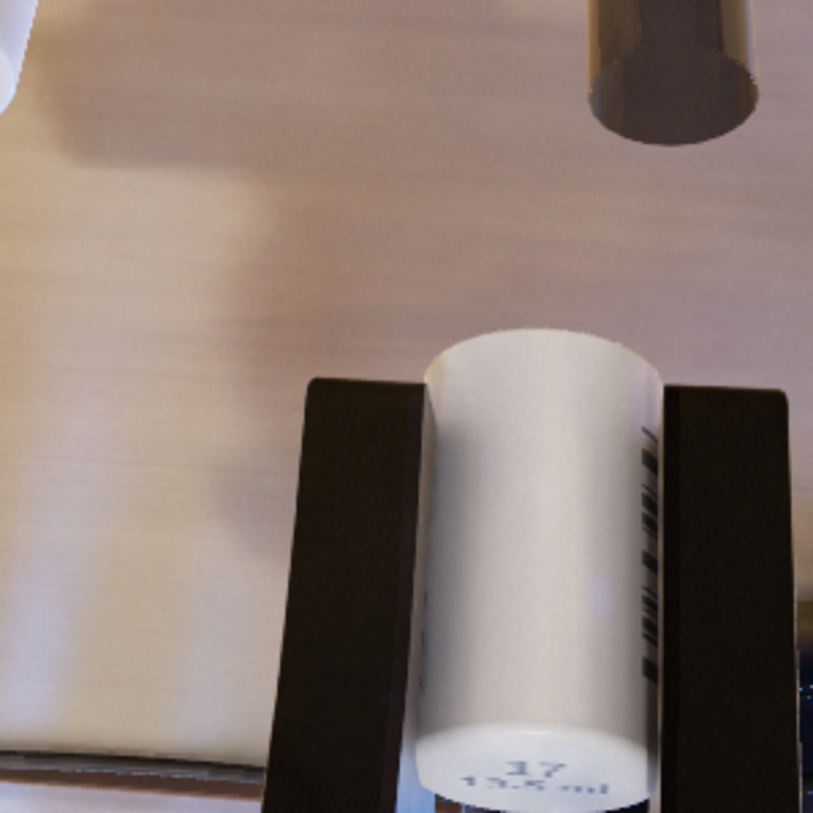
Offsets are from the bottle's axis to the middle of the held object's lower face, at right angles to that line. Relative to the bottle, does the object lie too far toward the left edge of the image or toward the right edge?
It lies too far toward the left edge.

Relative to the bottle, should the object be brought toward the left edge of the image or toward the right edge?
It should be brought toward the right edge.

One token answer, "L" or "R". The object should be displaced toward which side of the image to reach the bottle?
R

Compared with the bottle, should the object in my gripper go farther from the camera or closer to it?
It should go closer to the camera.

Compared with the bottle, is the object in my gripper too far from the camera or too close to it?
It's too far from the camera.

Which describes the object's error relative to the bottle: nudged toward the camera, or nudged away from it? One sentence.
It's nudged away from the camera.
